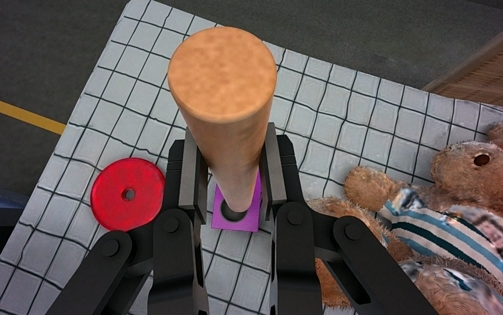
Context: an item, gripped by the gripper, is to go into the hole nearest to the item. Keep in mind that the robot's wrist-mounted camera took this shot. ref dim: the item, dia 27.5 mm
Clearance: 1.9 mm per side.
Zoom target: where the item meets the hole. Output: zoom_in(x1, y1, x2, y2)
zoom_in(200, 150, 300, 250)
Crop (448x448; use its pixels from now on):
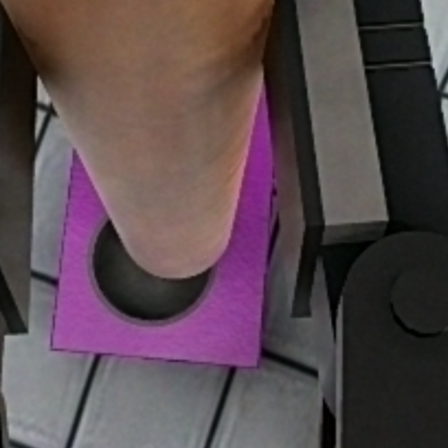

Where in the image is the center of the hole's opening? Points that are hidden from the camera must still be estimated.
(152, 259)

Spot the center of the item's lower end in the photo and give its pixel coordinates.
(176, 222)

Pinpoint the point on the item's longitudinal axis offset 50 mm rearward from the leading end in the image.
(171, 189)

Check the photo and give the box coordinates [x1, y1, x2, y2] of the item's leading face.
[120, 166, 231, 279]

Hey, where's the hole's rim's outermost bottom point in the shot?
(151, 320)

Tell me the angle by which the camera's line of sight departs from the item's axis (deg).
8°

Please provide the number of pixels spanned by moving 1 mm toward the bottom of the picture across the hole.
3.9

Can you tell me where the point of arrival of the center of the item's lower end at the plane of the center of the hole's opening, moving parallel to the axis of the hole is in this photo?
(177, 228)

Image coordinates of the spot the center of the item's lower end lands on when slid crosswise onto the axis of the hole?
(149, 255)

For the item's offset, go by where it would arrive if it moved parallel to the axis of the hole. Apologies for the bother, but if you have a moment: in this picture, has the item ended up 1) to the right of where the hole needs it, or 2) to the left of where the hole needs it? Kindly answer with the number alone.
1

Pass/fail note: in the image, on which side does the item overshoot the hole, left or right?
Right

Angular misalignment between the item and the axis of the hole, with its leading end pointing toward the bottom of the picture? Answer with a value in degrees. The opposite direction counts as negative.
3

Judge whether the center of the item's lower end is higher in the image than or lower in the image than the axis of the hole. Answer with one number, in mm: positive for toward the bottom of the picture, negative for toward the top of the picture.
-7.9

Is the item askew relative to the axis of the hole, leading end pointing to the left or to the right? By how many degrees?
0°

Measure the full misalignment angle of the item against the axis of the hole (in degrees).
3°
